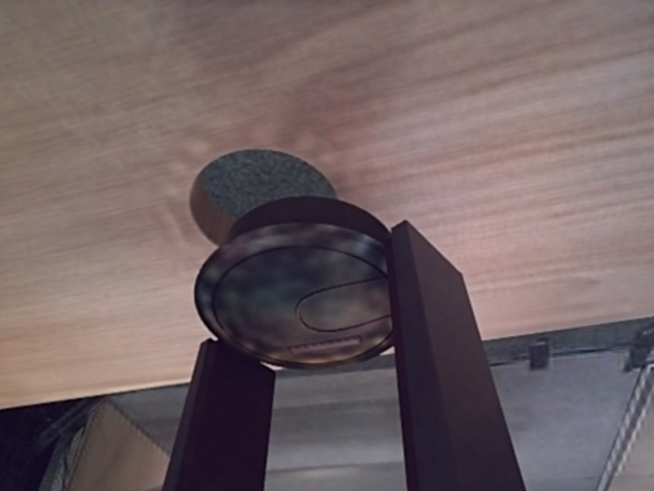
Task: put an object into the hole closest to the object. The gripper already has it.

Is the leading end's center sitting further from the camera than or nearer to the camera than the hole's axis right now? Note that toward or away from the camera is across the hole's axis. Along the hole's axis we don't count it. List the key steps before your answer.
Leading end at (310, 264), hole at (265, 212)
Gap along the axis ≈ 31.7 mm
Pushed straight in, it lands at (315, 182)
Its miss has a component of 36.2 px nearer to the camera
Scale that way ≈ 2.64 px/mm
Offset = 36.2 / 2.64 = 13.7 mm
Answer: nearer
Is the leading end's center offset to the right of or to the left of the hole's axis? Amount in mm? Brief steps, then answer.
Leading end at (310, 264), hole at (265, 212)
Gap along the axis ≈ 31.7 mm
Pushed straight in, it lands at (315, 182)
Its miss has a component of 46.6 px to the right
Scale that way ≈ 3.44 px/mm
Offset = 46.6 / 3.44 = 13.5 mm
Answer: right, 13.5 mm
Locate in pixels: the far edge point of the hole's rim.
(261, 263)
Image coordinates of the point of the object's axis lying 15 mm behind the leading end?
(307, 314)
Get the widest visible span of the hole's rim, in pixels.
150 px
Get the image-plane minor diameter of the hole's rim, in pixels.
111 px
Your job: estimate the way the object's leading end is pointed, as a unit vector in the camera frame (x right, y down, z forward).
[0.01, -0.70, 0.71]
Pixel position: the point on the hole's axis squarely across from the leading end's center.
(251, 294)
